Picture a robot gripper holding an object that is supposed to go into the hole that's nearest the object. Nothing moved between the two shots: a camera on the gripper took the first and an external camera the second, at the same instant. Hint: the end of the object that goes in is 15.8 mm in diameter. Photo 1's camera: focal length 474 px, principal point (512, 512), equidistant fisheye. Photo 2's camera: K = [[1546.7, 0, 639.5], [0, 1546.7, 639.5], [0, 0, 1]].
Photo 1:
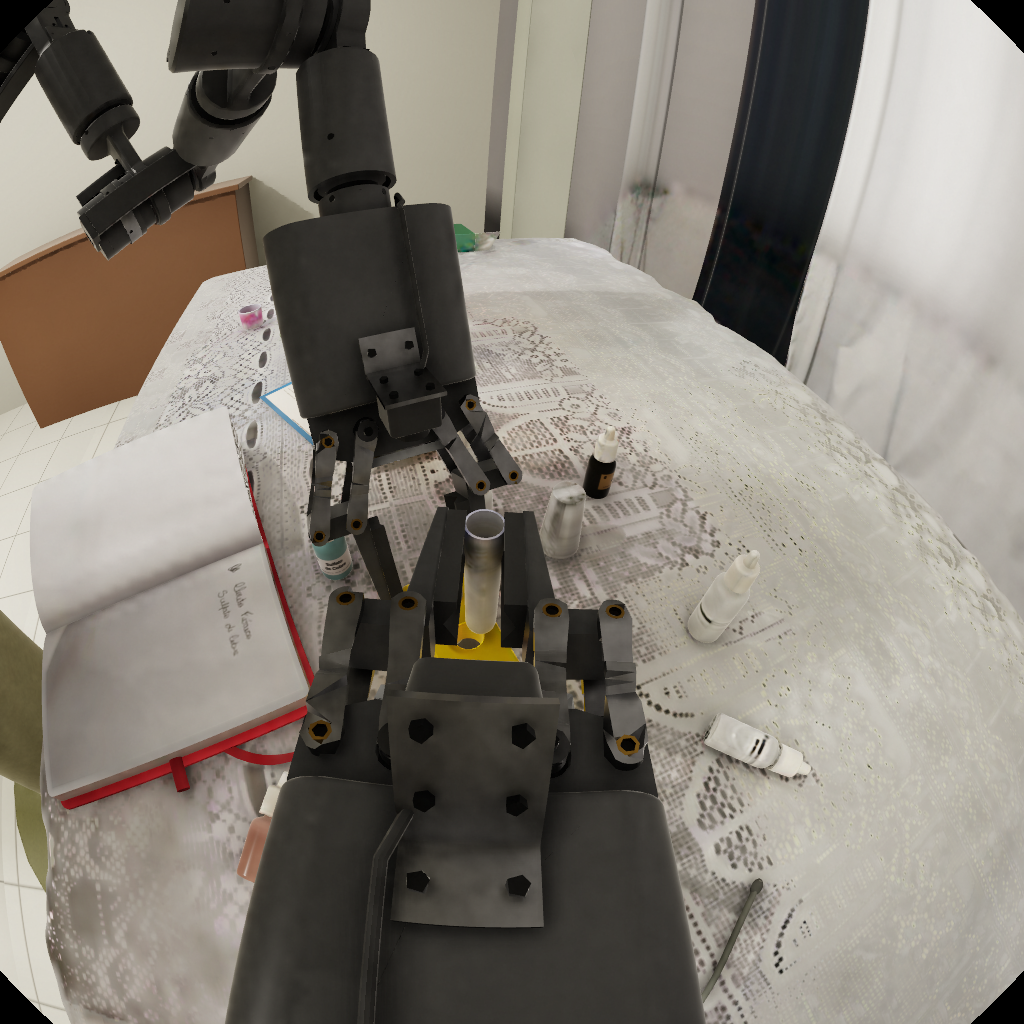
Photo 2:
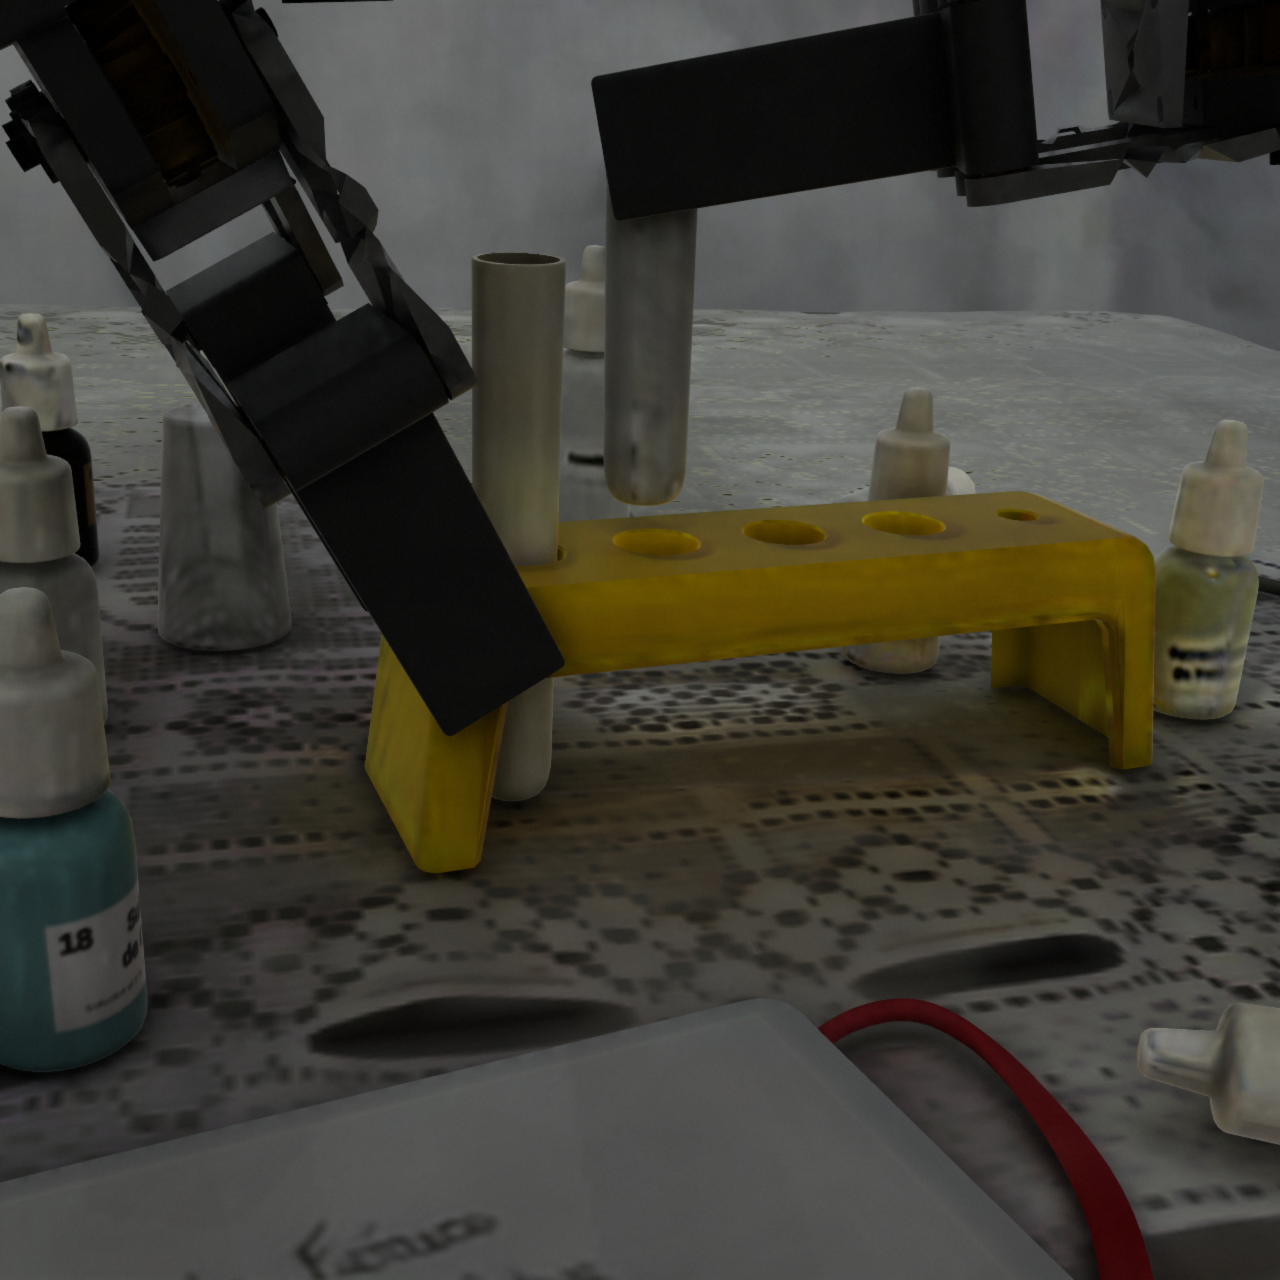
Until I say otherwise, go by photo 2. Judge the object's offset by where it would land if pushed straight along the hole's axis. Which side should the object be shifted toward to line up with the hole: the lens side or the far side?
the lens side
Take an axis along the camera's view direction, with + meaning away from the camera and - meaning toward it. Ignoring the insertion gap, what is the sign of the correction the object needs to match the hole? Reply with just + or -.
-
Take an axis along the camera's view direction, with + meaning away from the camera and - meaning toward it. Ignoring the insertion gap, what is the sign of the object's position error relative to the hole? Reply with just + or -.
+
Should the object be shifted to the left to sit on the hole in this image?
No
